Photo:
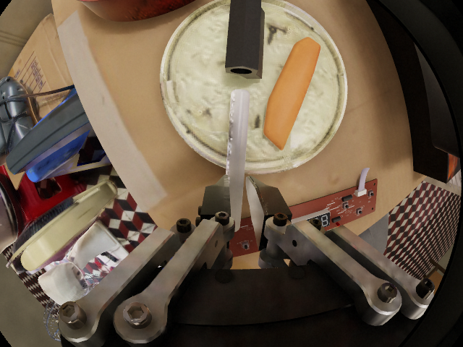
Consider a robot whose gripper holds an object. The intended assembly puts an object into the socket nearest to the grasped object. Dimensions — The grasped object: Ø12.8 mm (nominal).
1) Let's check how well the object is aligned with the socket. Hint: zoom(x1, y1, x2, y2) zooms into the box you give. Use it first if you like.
zoom(180, 60, 290, 170)
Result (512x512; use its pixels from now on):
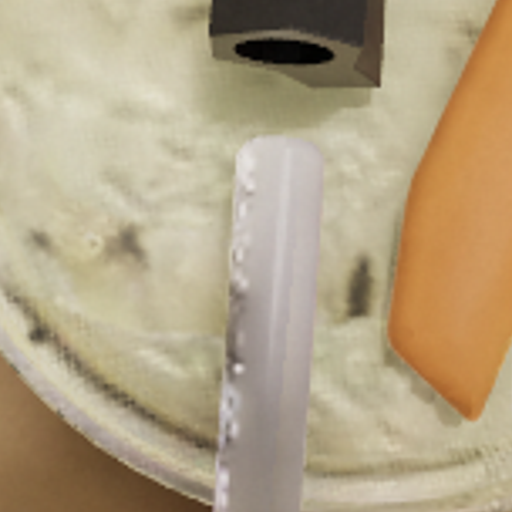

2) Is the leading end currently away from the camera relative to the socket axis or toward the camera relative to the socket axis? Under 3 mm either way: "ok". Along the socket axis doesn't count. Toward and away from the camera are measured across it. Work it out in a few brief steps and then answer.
Leading end at (282,144), socket at (284,52)
Gap along the axis ≈ 12.7 mm
Pushed straight in, it lands at (287,62)
Its miss has a component of 10.1 px away from the camera
Scale that way ≈ 1.75 px/mm
Offset = 10.1 / 1.75 = 5.8 mm
=> Away

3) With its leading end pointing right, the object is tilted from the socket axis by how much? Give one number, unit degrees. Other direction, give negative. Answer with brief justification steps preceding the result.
Leading end at (282,144)
50 mm back along its center line: (259,482)
If it were straight, that would be at (258,478)
The difference has a component of 1.3 px right
At about 6.71 px/mm, that's 1.3 / 6.71 = 0.2 mm
Its back end leans asin(0.2 / 50) = 0° that way
=> 0

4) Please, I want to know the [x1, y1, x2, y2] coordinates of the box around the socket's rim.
[232, 38, 335, 65]

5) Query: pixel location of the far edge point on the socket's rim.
(283,65)

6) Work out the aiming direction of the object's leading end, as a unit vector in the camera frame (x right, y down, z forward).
[0.06, -0.98, -0.19]

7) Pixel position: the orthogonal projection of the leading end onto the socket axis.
(278,137)

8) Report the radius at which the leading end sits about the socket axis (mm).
5.8 mm
